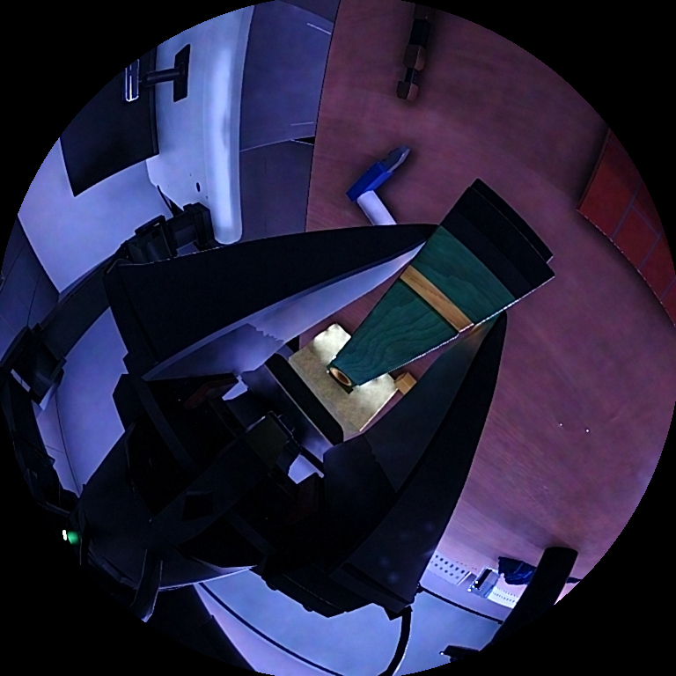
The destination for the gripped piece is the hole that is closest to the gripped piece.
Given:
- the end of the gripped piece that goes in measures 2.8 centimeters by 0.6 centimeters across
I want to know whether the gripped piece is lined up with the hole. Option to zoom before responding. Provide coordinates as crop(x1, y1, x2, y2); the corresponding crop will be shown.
crop(260, 280, 400, 420)
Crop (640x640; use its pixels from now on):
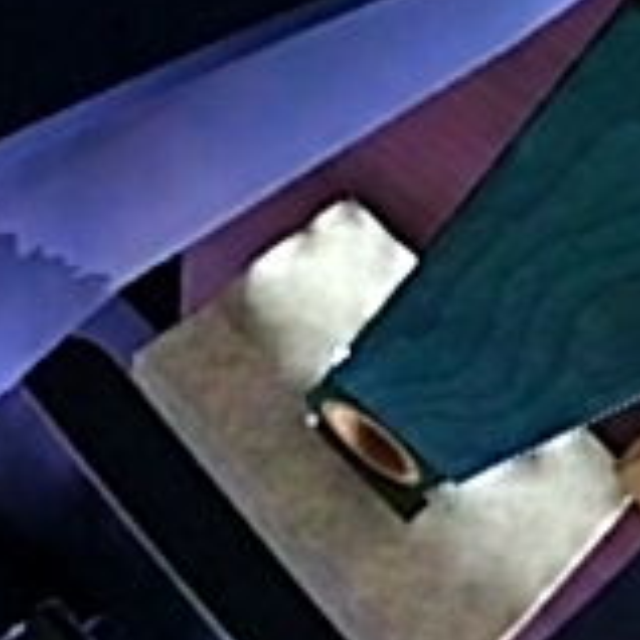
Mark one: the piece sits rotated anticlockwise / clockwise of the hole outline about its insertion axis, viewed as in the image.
anticlockwise
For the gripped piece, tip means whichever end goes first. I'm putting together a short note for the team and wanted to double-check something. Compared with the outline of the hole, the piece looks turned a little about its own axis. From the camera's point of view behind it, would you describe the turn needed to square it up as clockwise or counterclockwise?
Clockwise
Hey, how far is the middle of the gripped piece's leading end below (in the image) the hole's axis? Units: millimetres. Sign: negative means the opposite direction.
-0.5
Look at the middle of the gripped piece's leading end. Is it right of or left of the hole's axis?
left
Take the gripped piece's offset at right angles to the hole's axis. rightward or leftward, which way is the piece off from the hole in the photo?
leftward
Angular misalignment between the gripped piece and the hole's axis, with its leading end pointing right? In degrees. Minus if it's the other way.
+1
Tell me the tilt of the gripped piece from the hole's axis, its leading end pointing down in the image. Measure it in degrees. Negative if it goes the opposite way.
-10
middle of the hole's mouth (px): [368, 461]
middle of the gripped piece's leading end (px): [362, 444]
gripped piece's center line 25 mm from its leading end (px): [396, 418]
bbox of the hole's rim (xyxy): [305, 399, 430, 524]
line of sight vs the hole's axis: 25°
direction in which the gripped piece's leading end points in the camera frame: [-0.23, 0.34, 0.91]
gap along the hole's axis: 7.2 mm
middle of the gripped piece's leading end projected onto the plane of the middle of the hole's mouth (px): [353, 457]
